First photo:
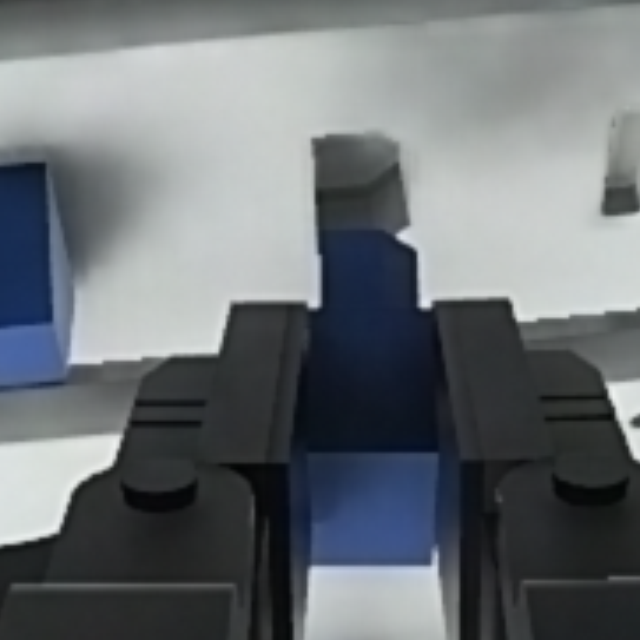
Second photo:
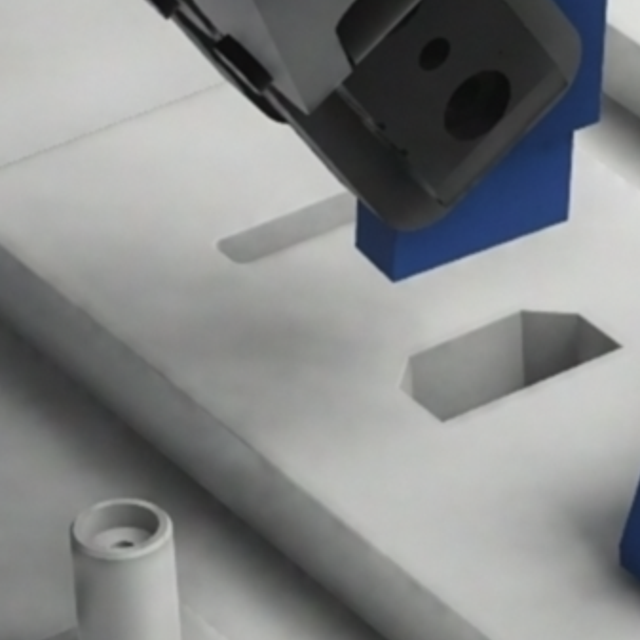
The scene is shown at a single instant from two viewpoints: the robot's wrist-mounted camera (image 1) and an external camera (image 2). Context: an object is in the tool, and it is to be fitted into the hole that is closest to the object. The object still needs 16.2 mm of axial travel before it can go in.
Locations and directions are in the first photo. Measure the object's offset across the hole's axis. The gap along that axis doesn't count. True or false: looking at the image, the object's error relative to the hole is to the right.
False
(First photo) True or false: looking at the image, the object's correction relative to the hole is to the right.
True
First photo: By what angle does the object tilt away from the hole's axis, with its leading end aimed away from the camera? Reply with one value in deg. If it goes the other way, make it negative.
-1
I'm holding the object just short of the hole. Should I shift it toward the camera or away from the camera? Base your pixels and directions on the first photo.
I should shift it away from the camera.
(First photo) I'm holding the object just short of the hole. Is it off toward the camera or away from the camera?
It's off toward the camera.
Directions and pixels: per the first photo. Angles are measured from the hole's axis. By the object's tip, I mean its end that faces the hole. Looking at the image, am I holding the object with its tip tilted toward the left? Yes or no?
No
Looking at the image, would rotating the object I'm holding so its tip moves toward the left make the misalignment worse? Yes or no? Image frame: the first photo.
No
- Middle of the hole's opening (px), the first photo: (363, 194)
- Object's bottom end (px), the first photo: (367, 285)
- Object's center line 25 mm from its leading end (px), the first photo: (371, 509)
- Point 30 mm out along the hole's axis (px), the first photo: (400, 430)
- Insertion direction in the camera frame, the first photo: [-0.10, -0.76, 0.64]
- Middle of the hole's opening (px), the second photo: (499, 357)
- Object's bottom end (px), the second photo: (451, 223)
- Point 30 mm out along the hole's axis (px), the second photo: (485, 55)
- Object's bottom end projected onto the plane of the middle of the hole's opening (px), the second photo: (459, 384)
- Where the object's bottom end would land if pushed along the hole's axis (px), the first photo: (349, 163)
